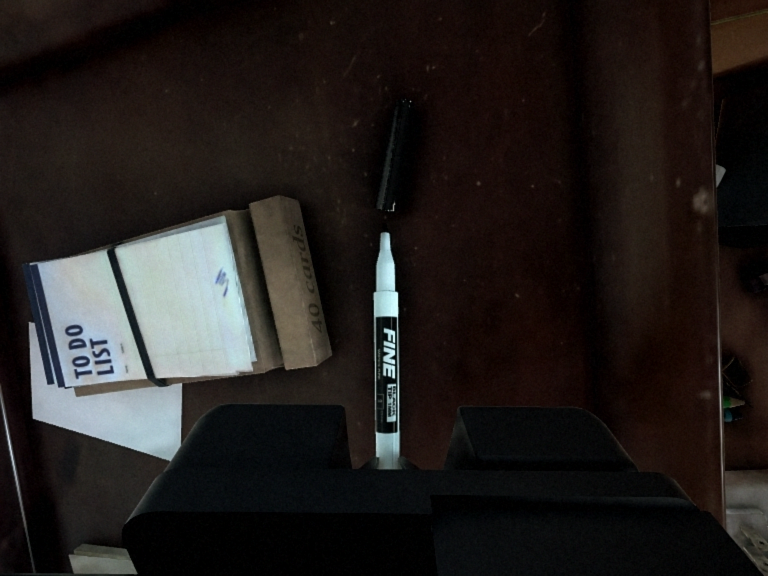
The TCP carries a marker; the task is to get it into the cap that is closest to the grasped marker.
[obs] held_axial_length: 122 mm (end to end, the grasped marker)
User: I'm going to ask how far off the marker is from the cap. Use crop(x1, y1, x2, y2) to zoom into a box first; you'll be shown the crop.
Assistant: crop(340, 180, 440, 280)
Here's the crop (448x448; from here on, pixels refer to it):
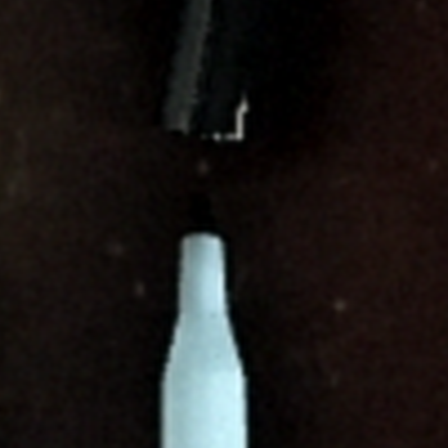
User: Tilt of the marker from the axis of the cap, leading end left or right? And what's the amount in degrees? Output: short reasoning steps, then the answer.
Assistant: Leading end at (201, 191)
20 mm back along its center line: (203, 377)
If it were straight, that would be at (168, 378)
The difference has a component of 34.3 px right
At about 9.53 px/mm, that's 34.3 / 9.53 = 3.6 mm
Its rear end leans asin(3.6 / 20) = 10° that way, so its leading end points left
So: left, 10°
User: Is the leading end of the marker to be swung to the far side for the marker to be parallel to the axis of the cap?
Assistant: no
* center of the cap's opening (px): (206, 139)
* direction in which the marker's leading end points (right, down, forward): [-0.01, -0.99, 0.17]
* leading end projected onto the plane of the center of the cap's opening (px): (210, 142)
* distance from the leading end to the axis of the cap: 5.5 mm
